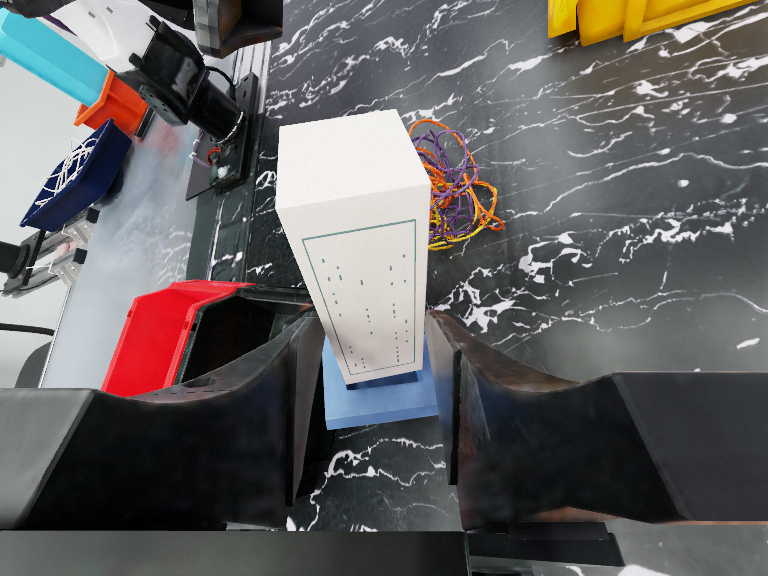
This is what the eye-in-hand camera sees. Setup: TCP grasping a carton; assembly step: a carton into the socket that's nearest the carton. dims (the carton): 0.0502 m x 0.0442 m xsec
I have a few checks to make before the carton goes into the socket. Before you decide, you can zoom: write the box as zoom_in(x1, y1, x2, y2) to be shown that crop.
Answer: zoom_in(200, 50, 630, 480)
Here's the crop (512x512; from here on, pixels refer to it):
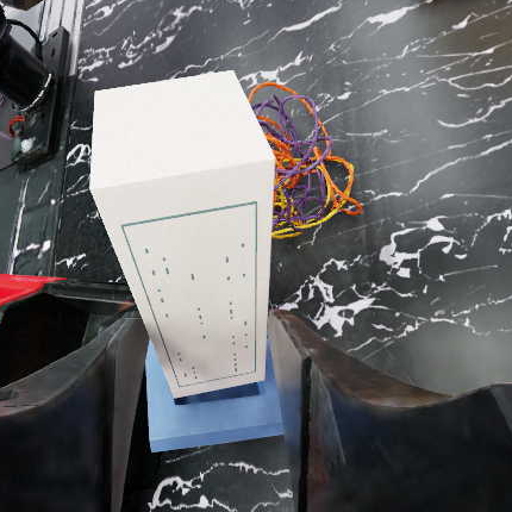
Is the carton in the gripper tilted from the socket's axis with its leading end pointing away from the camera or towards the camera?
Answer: away
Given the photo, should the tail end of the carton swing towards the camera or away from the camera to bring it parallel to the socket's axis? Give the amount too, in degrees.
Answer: away, 2.4 degrees
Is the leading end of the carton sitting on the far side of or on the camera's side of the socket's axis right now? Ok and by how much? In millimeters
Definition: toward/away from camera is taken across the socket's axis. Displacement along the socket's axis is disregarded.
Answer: camera's side, 2 mm
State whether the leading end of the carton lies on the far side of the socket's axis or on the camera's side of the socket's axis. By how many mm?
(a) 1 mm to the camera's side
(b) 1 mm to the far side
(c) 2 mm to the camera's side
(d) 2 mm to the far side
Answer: c
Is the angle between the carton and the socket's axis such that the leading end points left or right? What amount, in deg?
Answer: right, 8.3 degrees
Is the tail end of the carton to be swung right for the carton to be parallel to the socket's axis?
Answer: yes
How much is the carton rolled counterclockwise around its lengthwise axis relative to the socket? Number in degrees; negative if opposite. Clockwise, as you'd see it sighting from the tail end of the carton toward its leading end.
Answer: 0.8
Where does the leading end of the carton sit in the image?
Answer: [211, 344]
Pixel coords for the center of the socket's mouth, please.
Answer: [213, 354]
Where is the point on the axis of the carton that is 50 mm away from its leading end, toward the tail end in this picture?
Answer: [200, 284]
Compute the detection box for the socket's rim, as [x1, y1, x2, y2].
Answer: [166, 311, 266, 405]
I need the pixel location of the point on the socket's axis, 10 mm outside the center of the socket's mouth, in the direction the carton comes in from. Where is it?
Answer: [214, 344]
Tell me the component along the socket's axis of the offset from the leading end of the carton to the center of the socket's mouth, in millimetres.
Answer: 12 mm
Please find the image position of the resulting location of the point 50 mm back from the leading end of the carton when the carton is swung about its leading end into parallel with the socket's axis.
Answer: [218, 281]
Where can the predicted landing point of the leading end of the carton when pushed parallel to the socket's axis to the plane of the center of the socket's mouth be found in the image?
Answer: [209, 356]
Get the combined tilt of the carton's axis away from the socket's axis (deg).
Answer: 8.6 degrees
